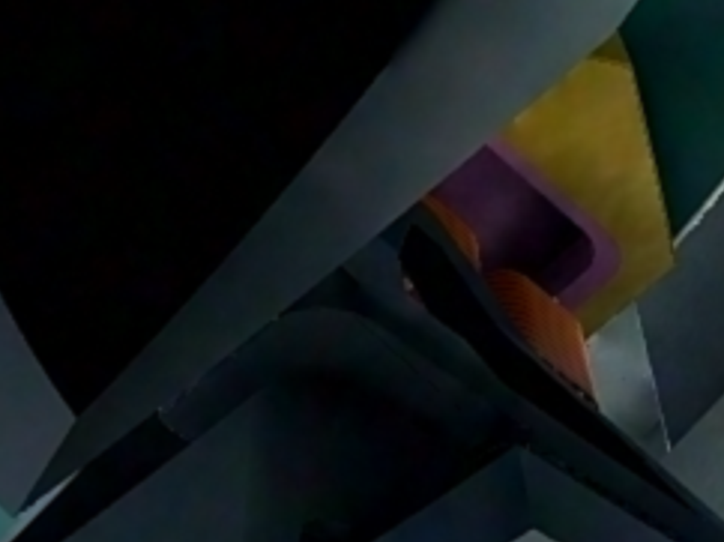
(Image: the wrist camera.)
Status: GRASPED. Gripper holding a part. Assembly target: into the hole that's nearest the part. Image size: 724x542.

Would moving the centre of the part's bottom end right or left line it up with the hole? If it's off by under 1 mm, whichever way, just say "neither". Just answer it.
right

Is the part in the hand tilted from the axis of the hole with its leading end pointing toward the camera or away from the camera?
toward

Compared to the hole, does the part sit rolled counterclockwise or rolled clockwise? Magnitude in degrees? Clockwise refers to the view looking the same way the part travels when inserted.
clockwise, 2°

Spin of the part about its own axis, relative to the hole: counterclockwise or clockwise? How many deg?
clockwise, 2°

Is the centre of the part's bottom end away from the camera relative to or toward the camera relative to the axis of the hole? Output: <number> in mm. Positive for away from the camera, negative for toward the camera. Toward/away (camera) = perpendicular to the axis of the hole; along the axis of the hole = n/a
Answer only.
-2.2

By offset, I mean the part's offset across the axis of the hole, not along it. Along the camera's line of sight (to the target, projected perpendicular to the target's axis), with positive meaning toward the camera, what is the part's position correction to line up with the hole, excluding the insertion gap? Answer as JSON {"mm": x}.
{"mm": -2.2}

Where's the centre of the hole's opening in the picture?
(462, 221)

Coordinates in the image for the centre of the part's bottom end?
(434, 301)

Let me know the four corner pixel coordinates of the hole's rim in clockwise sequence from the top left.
(312, 188), (418, 84), (608, 252), (501, 341)

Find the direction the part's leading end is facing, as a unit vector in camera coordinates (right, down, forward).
[0.03, -0.37, 0.93]

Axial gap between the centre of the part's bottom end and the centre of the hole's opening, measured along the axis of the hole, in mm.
32.7 mm

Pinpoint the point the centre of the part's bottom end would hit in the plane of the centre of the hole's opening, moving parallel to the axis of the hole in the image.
(438, 211)

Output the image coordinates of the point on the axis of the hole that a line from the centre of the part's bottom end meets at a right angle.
(462, 312)

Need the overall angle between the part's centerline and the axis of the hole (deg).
5°
